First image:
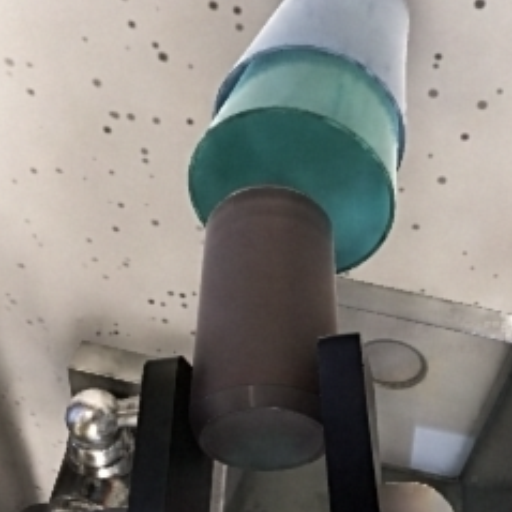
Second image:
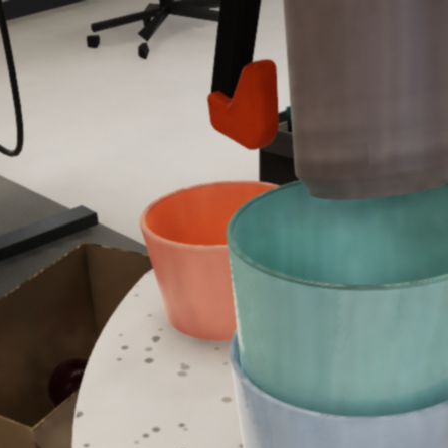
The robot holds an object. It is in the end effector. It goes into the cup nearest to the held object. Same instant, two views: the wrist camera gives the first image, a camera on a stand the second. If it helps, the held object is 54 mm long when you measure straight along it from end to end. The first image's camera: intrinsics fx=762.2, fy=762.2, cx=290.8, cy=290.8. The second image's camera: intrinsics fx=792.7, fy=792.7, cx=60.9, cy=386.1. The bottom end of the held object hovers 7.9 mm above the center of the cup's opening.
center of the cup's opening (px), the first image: (289, 199)
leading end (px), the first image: (269, 222)
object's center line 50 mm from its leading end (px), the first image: (265, 422)
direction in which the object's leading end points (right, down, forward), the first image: [0.00, -0.78, 0.63]
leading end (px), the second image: (380, 184)
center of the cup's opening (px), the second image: (361, 224)
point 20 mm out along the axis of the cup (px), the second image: (369, 112)
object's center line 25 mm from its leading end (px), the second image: (375, 28)
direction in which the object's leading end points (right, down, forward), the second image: [0.18, 0.92, 0.36]
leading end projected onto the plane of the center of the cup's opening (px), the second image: (376, 226)
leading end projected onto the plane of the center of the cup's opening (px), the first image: (277, 200)

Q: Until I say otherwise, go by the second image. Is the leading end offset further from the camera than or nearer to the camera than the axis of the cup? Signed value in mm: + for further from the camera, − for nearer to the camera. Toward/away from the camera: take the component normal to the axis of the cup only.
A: -1.1

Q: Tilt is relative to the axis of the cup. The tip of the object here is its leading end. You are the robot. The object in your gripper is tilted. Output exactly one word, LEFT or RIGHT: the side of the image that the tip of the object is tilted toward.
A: RIGHT

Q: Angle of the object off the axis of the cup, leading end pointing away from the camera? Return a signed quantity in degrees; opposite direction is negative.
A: -12

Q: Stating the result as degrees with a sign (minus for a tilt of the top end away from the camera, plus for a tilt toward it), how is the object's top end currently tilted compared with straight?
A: -12°

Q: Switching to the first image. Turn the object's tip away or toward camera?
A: away

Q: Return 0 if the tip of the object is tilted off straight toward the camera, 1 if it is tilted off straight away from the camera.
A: 0
